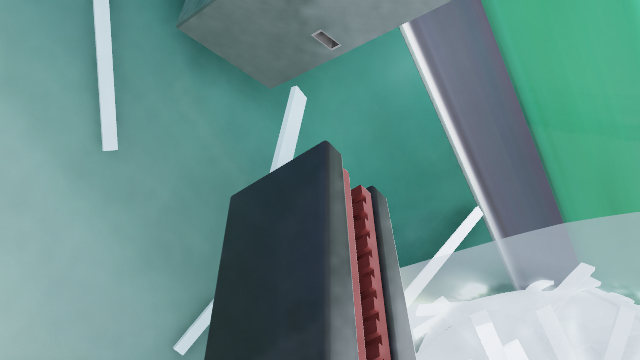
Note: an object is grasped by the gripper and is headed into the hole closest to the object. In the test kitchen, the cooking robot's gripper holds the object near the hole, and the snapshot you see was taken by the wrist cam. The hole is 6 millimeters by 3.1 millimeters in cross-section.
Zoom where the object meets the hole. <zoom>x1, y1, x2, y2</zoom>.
<zoom>180, 0, 450, 270</zoom>
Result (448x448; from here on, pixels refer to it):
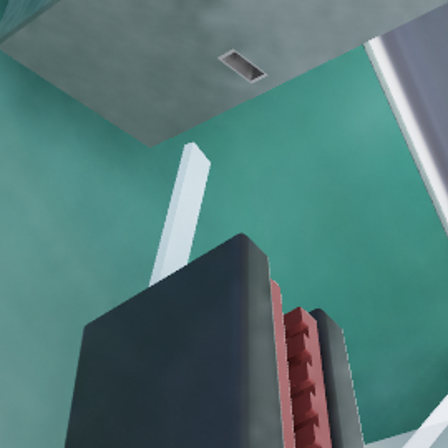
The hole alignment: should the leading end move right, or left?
right
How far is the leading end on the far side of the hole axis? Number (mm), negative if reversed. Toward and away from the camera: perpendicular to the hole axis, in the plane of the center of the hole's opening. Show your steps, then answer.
Leading end at (197, 153), hole at (242, 66)
Gap along the axis ≈ 20.9 mm
Pushed straight in, it lands at (230, 32)
Its miss has a component of 29.4 px toward the camera
Scale that way ≈ 4.26 px/mm
Offset = 29.4 / 4.26 = 6.9 mm
Answer: -6.9
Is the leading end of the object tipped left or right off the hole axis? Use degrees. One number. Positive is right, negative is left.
-1
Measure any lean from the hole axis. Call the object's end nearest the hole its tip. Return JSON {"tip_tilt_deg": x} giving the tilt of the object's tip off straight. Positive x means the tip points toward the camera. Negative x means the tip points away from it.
{"tip_tilt_deg": -11}
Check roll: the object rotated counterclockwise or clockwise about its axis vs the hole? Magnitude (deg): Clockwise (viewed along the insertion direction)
clockwise, 15 degrees
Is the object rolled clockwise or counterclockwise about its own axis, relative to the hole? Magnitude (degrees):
clockwise, 15 degrees
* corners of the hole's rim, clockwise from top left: (221, 59), (235, 51), (264, 74), (250, 81)
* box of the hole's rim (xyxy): [221, 51, 264, 81]
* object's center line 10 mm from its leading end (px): (184, 209)
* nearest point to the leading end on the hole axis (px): (212, 184)
